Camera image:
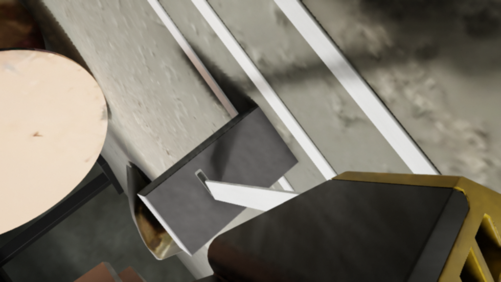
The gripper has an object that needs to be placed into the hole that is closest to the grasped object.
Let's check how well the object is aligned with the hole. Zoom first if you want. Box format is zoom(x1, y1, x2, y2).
zoom(150, 140, 250, 240)
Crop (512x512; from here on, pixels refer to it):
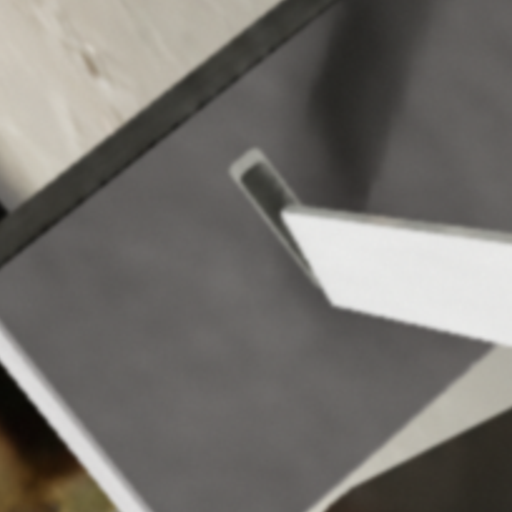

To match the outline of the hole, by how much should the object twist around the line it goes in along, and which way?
Anticlockwise, 7°.

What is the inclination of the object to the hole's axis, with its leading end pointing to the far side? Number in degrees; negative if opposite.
-5

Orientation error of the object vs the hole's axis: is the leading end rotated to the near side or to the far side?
Near side

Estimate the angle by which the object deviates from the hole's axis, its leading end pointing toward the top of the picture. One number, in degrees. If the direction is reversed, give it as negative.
1

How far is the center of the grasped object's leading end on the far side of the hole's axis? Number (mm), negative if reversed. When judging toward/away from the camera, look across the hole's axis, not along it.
3

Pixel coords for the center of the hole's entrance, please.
(288,218)

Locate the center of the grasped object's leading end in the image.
(312,255)

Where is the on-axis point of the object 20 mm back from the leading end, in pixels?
(373,266)

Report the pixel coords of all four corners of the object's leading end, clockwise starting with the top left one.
(279,211), (291,203), (345,298), (333,306)

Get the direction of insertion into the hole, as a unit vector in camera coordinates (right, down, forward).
[-0.36, 0.06, 0.93]

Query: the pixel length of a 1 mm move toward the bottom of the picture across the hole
7.9

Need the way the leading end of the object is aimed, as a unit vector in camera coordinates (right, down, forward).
[-0.44, 0.03, 0.90]

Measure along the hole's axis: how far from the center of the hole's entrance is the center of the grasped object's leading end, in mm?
4 mm

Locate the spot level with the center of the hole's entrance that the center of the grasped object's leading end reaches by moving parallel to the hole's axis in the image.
(303,253)

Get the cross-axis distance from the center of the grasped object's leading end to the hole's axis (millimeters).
5 mm
